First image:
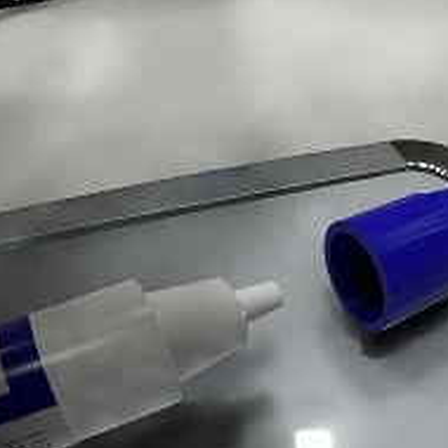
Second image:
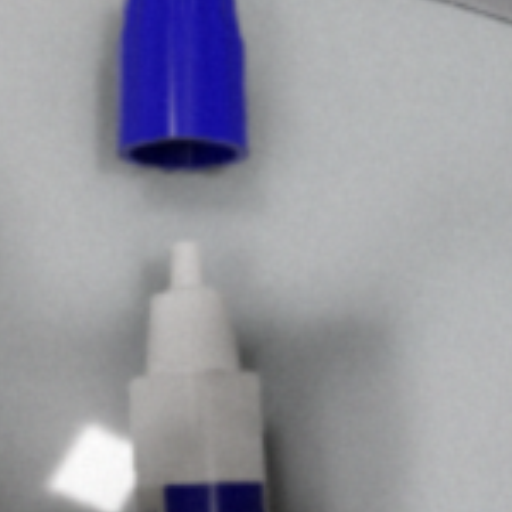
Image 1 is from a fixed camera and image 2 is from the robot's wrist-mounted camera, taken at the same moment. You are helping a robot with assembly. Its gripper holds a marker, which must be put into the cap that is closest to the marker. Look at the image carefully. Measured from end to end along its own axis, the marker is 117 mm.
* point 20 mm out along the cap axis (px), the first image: (237, 325)
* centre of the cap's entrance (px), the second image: (183, 153)
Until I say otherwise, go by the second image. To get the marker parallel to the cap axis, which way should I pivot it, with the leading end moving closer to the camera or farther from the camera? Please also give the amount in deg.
closer, 2°
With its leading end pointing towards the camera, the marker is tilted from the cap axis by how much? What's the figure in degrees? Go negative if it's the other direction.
-2
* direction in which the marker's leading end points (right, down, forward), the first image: [0.89, -0.30, 0.34]
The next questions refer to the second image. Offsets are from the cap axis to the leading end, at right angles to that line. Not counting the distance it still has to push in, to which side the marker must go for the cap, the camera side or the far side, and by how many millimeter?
To the far side, 3.1 mm.
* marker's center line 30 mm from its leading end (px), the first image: (72, 370)
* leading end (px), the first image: (275, 293)
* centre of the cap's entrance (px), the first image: (355, 277)
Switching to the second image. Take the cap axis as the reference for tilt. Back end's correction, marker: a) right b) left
b
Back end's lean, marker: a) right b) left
a
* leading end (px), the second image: (184, 245)
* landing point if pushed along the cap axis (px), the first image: (355, 261)
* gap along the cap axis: 13.7 mm
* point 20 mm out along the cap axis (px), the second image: (184, 294)
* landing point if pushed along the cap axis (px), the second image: (183, 148)
